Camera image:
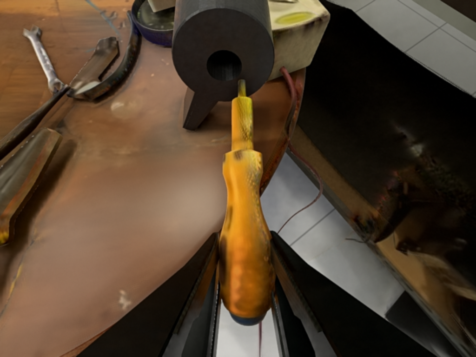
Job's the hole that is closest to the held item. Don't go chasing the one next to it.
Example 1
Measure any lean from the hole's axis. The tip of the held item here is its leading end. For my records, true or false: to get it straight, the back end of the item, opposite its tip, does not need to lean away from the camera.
True
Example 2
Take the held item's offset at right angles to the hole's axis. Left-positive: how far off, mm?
-9 mm
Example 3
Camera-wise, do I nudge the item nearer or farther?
nearer
